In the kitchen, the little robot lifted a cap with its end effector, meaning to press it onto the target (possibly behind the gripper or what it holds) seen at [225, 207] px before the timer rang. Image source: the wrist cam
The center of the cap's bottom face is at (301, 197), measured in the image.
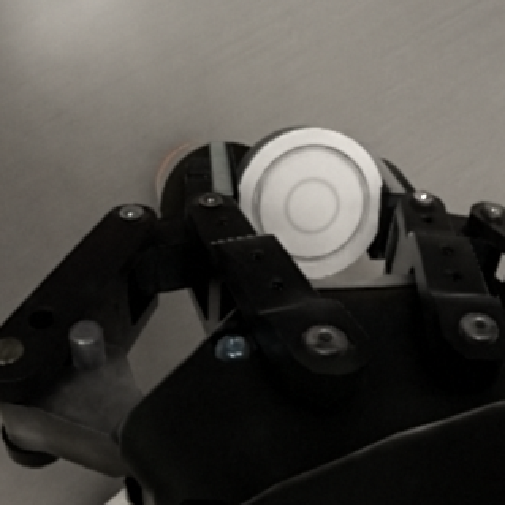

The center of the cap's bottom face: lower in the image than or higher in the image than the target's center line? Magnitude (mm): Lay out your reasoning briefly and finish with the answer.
Leading end at (301, 197), target at (225, 207)
Gap along the axis ≈ 17.1 mm
Pushed straight on, it lands at (286, 191)
Its miss has a component of 14.8 px up in the image
Scale that way ≈ 3.2 px/mm
Offset = 14.8 / 3.2 = 4.6 mm
Answer: Higher, 4.6 mm
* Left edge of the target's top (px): (159, 207)
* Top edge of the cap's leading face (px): (303, 125)
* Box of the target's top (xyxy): [160, 142, 288, 270]
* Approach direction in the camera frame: [-0.12, -0.05, 0.99]
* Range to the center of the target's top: 16.6 cm
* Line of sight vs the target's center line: 11°
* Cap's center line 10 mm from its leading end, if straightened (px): (311, 201)
